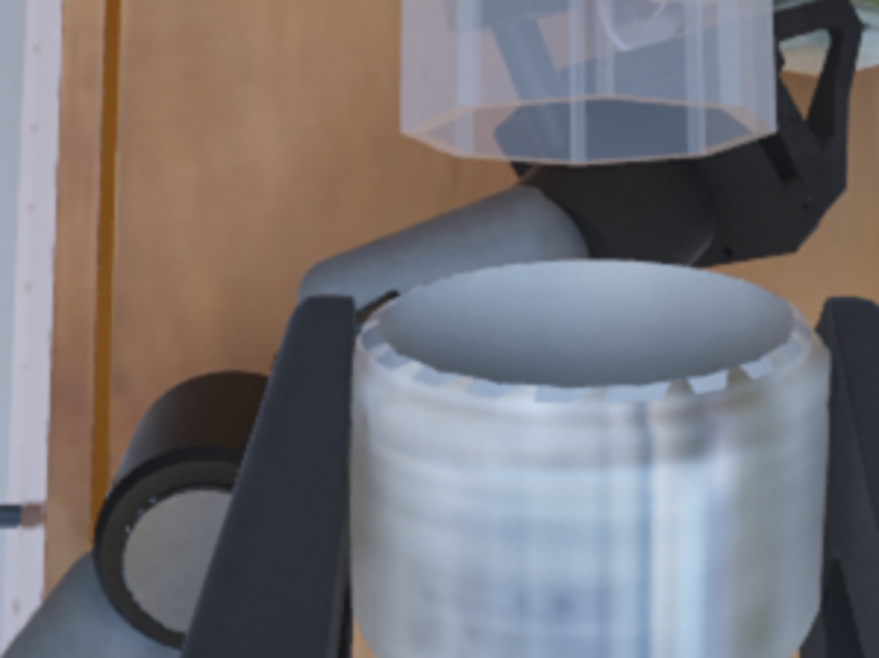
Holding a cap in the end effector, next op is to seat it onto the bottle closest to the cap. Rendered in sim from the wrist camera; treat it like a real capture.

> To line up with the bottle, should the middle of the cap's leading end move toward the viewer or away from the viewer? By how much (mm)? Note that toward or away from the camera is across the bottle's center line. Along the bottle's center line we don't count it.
6.0 mm away
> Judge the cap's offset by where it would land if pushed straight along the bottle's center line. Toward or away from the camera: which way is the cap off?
Toward the camera
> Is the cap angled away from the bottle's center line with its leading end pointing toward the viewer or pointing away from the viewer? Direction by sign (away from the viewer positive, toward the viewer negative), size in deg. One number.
-24
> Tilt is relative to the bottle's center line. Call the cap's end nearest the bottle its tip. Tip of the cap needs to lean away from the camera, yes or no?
Yes
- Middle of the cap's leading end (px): (587, 317)
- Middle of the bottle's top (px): (590, 132)
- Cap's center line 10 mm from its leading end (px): (587, 474)
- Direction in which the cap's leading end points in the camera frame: [0.01, -0.99, -0.17]
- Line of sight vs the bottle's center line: 79°
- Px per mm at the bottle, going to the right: 15.6
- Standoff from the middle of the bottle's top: 12.5 mm
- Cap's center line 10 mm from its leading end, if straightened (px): (589, 486)
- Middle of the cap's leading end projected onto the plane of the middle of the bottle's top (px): (585, 114)
